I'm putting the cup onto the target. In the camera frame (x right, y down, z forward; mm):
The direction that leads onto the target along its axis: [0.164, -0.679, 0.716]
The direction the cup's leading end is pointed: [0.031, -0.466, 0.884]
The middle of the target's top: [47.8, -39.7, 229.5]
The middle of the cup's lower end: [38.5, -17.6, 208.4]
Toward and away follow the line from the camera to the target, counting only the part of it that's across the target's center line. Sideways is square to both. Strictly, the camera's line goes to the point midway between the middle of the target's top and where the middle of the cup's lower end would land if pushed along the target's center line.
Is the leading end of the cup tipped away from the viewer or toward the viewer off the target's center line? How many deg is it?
Away, 15 degrees
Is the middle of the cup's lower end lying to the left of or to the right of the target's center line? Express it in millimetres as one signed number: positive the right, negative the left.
-4.3
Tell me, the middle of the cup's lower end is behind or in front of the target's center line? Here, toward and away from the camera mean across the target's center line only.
Behind
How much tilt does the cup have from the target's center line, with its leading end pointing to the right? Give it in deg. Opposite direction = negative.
-9
